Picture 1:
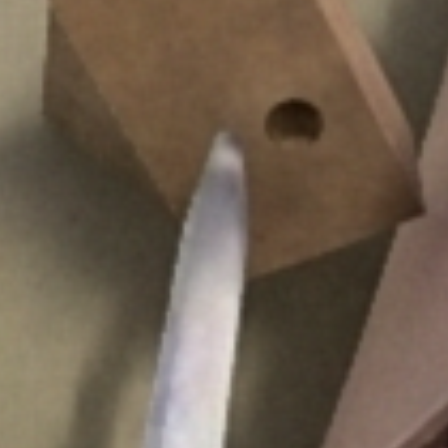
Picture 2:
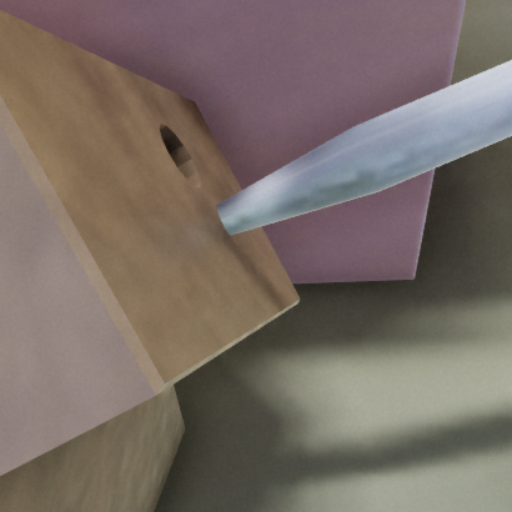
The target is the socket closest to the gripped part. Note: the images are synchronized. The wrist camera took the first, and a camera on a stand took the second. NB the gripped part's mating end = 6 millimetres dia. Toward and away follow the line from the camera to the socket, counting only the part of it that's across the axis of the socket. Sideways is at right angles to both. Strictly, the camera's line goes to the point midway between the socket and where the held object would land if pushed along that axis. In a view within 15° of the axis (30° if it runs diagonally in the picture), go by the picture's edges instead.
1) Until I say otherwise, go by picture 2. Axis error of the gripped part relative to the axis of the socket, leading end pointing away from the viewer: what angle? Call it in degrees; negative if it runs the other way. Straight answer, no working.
-5
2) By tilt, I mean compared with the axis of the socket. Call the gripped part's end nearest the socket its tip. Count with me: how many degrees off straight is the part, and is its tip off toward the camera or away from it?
5 degrees, toward the camera.
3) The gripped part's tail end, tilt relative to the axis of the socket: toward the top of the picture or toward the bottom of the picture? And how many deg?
Down, 5°
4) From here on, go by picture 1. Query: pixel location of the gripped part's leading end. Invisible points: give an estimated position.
(228, 142)
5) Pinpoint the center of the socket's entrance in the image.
(294, 124)
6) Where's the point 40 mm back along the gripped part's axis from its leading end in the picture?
(191, 423)
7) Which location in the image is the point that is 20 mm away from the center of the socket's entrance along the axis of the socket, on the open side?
(292, 226)
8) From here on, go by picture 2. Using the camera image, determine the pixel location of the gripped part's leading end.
(223, 220)
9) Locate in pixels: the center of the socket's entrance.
(180, 156)
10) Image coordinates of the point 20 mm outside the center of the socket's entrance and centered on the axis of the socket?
(361, 54)
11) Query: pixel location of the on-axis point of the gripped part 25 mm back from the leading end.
(460, 116)
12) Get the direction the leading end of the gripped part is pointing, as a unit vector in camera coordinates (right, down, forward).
[-0.92, 0.40, 0.02]
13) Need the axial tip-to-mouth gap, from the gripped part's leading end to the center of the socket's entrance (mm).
1.1 mm
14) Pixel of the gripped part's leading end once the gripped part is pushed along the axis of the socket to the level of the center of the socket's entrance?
(214, 225)
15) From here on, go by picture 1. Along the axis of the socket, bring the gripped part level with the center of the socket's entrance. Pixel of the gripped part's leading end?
(228, 137)
